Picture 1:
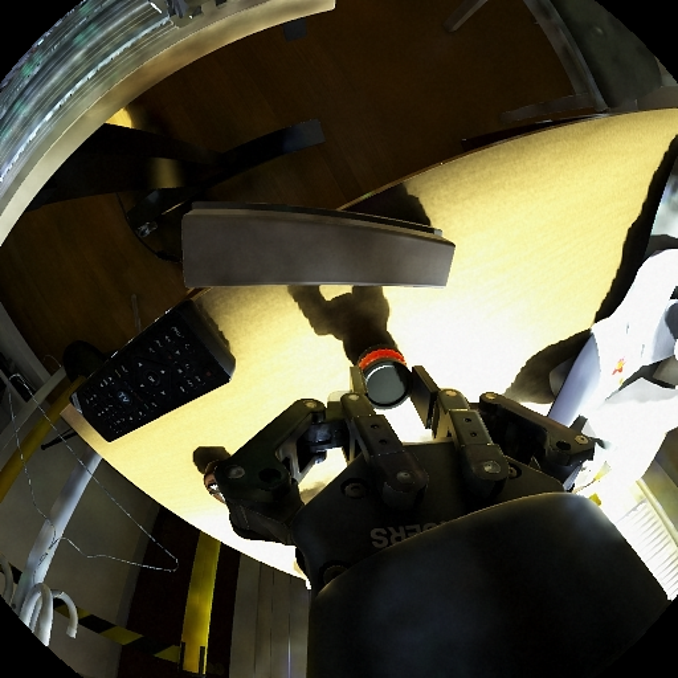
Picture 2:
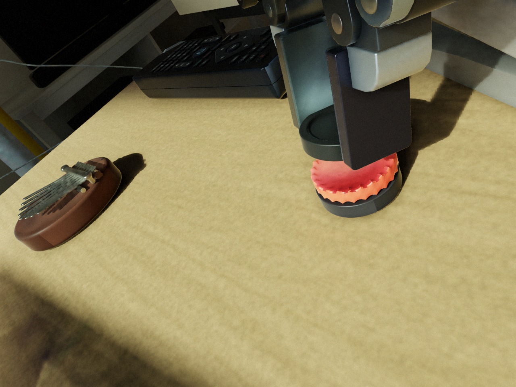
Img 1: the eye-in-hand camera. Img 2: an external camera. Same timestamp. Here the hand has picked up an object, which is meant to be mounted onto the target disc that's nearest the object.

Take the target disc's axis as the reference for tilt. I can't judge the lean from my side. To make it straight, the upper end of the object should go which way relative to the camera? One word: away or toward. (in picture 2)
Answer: toward
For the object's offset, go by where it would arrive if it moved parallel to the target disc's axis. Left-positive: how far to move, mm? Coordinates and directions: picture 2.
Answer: 1.7 mm
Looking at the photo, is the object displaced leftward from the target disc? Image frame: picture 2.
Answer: No
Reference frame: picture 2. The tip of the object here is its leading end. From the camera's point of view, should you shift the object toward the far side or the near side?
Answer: The near side
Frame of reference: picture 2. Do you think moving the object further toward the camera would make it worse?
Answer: No
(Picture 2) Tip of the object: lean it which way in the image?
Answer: Right
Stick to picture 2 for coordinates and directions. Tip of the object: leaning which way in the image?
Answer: Left
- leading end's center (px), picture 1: (385, 381)
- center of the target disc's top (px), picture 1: (383, 375)
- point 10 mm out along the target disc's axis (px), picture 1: (386, 385)
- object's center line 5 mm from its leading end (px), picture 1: (386, 385)
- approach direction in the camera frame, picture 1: [-0.06, -0.48, 0.88]
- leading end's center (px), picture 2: (346, 136)
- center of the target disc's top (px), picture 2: (350, 160)
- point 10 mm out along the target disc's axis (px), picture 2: (342, 139)
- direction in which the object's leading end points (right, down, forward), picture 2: [0.28, 0.78, 0.56]
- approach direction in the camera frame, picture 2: [0.43, 0.67, 0.60]
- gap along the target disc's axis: 0.0094 m
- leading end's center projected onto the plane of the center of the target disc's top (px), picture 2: (353, 155)
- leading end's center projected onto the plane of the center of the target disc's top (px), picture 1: (382, 372)
